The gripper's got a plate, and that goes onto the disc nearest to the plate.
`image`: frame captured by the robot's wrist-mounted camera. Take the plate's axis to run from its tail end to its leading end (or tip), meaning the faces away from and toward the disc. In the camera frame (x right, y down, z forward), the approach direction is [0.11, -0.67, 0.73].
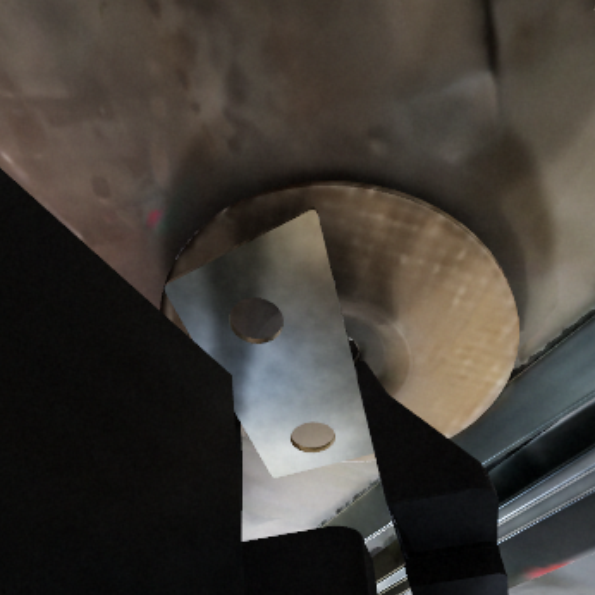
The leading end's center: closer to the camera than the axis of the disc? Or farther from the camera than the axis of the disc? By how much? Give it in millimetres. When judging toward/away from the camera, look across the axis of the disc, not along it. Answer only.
Closer, 7.7 mm
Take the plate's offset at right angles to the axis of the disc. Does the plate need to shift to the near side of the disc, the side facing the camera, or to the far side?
far
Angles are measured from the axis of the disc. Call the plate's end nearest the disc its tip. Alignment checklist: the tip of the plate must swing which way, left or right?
right
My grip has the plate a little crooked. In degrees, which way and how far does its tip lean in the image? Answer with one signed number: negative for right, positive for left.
8°
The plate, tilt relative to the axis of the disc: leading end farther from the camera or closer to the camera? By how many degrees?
Farther, 6 deg
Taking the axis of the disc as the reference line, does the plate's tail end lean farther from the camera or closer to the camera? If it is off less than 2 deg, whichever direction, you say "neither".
Closer
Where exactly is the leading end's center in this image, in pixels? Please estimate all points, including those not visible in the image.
(289, 370)
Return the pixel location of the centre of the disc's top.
(331, 364)
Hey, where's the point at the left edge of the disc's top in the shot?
(160, 334)
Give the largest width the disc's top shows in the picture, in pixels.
358 px
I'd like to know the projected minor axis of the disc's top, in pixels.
271 px
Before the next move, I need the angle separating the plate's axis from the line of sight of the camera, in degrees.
39 deg
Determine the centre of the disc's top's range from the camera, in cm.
16.9 cm
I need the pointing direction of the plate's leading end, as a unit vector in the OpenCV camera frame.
[-0.04, -0.61, 0.80]
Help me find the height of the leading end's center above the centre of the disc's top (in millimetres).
15.6 mm
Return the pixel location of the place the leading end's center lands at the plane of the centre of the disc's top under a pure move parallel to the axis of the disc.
(295, 344)
